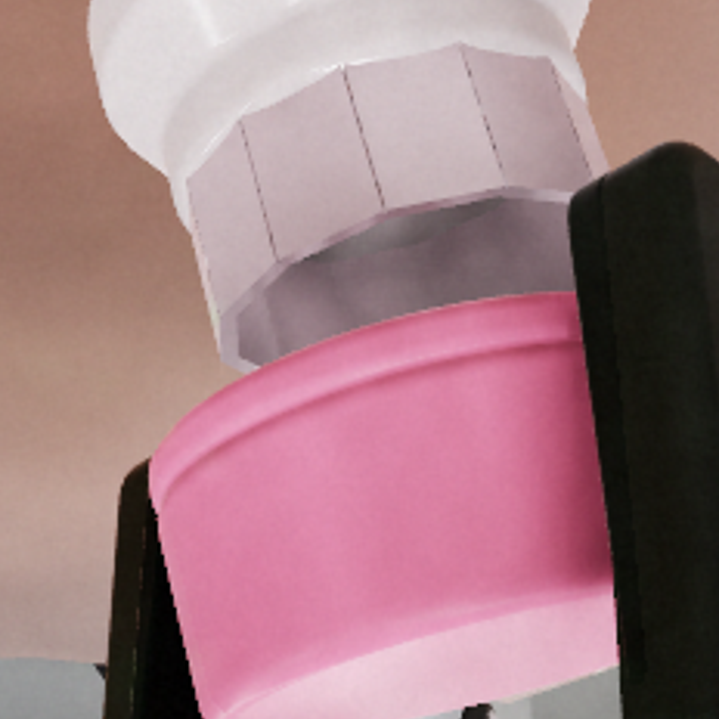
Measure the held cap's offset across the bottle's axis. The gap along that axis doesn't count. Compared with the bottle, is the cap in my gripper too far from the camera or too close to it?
It's too close to the camera.

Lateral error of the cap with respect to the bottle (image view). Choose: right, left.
Left
